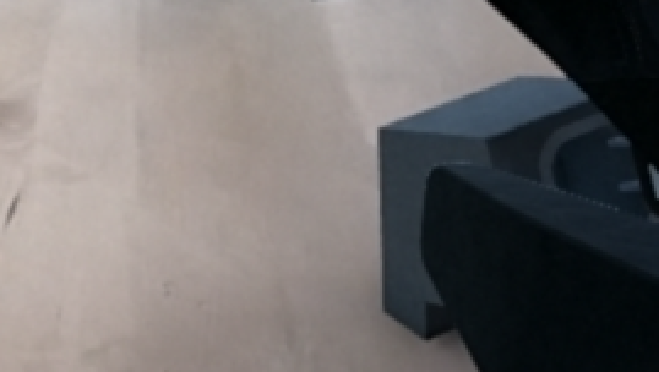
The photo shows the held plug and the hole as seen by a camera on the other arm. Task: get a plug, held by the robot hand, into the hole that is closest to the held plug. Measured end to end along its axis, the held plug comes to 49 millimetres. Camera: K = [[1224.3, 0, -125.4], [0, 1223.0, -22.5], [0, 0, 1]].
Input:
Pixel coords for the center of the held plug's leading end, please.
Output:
(618, 163)
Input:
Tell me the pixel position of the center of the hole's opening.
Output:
(602, 186)
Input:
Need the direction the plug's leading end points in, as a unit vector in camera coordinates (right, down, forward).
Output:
[-0.31, 0.14, 0.94]
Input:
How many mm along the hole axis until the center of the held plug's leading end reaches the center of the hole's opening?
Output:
7.1 mm
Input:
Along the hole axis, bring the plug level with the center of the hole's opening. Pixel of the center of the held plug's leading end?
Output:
(597, 161)
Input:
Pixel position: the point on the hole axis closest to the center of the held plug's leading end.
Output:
(623, 188)
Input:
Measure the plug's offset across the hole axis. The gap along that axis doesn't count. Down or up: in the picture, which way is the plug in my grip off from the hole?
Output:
up
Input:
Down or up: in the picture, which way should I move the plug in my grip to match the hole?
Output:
down
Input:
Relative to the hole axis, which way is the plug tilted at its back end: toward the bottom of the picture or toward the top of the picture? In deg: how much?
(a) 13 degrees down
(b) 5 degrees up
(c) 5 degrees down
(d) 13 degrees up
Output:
b
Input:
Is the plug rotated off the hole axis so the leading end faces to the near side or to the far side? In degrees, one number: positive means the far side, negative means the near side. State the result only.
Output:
-2
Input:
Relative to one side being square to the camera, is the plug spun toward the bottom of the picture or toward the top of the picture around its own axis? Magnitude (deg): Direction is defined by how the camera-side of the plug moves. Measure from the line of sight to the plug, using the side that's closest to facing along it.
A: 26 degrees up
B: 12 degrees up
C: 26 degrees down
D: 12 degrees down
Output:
D
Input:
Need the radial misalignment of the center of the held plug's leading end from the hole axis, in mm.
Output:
7.4
